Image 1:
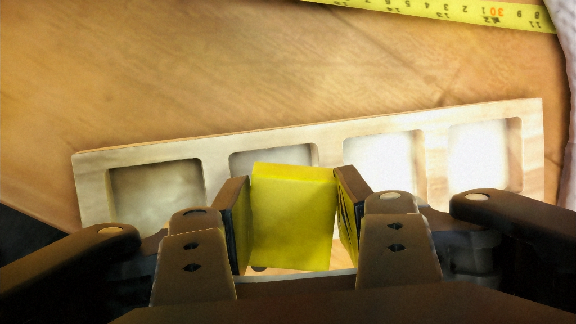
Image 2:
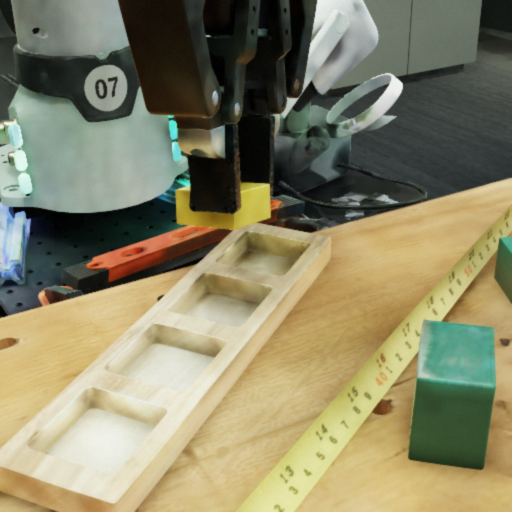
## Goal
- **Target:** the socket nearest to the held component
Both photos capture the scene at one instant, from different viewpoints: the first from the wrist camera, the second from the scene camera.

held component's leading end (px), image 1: (290, 207)
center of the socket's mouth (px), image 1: (277, 190)
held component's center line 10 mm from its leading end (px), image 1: (291, 219)
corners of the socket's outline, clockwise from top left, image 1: (227, 153), (316, 141), (324, 225), (238, 239)
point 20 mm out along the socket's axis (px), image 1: (286, 200)
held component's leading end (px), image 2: (224, 221)
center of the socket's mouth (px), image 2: (221, 298)
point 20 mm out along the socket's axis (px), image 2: (219, 260)
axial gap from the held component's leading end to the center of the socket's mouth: 39.5 mm
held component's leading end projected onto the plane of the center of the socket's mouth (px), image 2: (227, 297)
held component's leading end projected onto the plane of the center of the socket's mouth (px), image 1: (272, 186)
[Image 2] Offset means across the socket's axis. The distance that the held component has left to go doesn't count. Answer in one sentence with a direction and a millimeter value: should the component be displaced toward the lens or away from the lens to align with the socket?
It should be displaced 0.8 mm toward the lens.
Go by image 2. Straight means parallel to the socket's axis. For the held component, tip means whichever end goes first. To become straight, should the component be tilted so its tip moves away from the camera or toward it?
It should be tilted so its tip moves away from the camera.
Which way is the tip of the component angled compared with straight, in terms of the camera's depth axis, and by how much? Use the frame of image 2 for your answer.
Toward the camera, 14°
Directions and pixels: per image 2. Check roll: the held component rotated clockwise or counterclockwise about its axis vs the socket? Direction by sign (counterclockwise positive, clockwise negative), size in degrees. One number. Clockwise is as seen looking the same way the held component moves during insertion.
-11
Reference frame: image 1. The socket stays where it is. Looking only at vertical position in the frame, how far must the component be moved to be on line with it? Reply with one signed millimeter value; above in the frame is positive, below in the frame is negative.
-2.0 mm
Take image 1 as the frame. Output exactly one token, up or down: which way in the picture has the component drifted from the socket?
up
